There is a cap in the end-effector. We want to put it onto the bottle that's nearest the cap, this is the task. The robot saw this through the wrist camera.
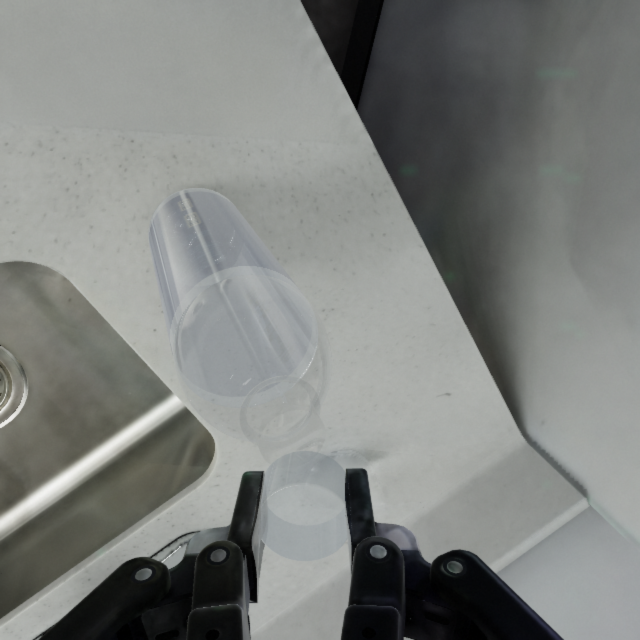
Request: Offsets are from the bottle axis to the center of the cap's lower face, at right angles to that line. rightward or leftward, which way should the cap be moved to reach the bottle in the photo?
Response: rightward

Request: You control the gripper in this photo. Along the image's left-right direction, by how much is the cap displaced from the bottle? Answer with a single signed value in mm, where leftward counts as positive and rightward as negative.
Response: +3.1 mm

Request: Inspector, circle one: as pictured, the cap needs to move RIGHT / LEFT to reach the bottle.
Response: Right

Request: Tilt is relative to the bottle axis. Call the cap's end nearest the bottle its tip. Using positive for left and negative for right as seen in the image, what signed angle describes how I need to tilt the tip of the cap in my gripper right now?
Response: 16.1°

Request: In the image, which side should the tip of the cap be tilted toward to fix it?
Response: Left

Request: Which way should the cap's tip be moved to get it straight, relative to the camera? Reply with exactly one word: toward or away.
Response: toward
